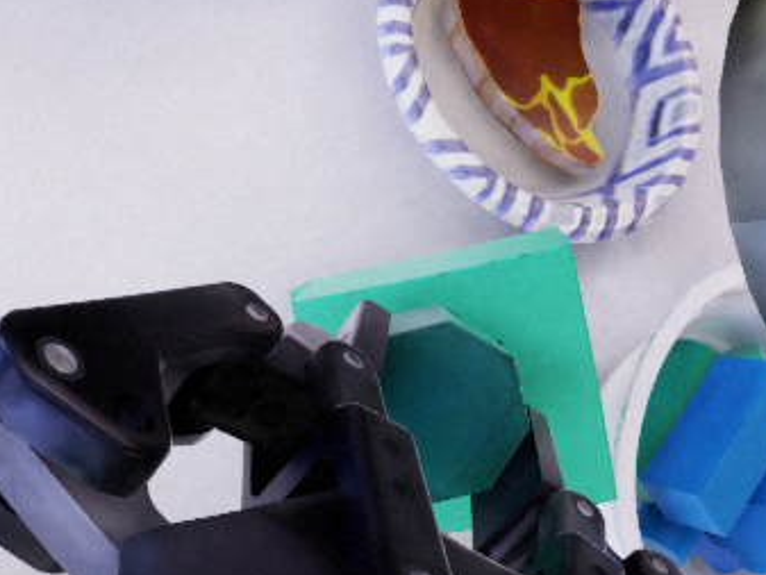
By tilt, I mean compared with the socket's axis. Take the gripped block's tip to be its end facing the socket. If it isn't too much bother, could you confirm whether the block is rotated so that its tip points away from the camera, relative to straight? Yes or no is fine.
Yes

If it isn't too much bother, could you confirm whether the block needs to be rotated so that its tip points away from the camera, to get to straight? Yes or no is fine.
No

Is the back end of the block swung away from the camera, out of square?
No

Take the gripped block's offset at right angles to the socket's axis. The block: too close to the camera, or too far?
Too close

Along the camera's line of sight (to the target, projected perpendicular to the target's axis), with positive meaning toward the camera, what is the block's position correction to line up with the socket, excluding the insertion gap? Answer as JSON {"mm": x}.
{"mm": -3}

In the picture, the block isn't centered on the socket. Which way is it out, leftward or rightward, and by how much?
Leftward, 3 mm

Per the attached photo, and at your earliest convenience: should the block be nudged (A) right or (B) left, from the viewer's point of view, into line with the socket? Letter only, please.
A

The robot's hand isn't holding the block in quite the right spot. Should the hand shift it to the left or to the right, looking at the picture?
It should shift it to the right.

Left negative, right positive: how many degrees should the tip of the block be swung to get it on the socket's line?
6°

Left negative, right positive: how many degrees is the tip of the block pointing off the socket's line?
-6°

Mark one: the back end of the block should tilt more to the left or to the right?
left
